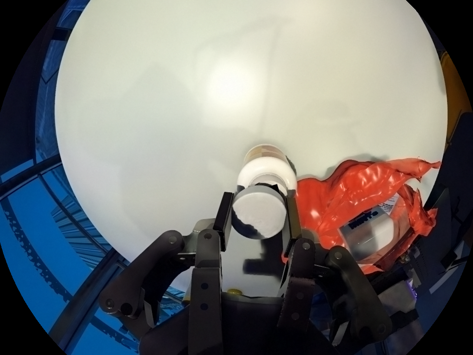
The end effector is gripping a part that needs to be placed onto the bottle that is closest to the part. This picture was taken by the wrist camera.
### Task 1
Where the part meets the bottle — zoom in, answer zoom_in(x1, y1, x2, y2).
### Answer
zoom_in(220, 160, 320, 260)
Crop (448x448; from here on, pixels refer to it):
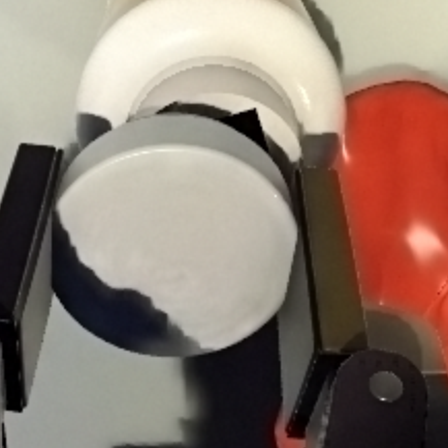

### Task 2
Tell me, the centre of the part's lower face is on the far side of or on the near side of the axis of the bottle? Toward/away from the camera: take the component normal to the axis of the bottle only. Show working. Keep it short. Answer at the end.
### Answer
Leading end at (172, 210), bottle at (214, 176)
Gap along the axis ≈ 6.1 mm
Pushed straight on, it lands at (173, 192)
Its miss has a component of 15.1 px to the far side
Scale that way ≈ 4.95 px/mm
Offset = 15.1 / 4.95 = 3.1 mm
So: far side

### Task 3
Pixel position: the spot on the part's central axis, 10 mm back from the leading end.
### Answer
(172, 242)

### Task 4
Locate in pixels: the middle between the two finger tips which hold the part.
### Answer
(175, 199)

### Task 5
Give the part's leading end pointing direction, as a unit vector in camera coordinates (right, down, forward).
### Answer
[0.13, -0.36, 0.92]

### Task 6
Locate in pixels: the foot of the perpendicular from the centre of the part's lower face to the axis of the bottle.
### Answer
(215, 194)

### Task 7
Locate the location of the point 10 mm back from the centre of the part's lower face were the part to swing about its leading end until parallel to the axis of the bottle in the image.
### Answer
(171, 243)

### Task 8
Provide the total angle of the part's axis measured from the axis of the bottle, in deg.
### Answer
1
